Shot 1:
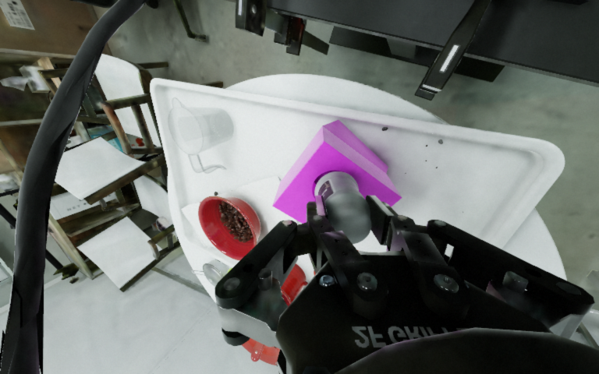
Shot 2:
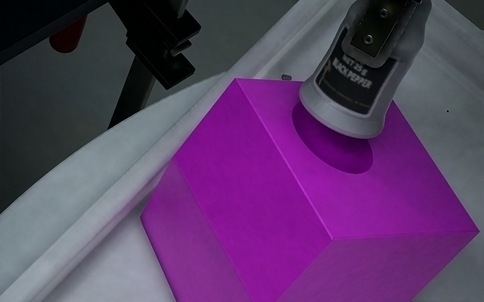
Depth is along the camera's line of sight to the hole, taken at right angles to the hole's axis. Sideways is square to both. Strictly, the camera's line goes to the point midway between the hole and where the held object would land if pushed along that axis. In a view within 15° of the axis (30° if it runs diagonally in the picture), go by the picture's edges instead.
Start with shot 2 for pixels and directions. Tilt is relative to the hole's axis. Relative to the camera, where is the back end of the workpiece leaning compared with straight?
Away from the camera
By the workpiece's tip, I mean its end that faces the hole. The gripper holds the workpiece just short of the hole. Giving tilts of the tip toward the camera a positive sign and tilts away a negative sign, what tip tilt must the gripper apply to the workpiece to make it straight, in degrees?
-3°
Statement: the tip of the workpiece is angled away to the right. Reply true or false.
true
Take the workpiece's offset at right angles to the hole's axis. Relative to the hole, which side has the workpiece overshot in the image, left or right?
Left
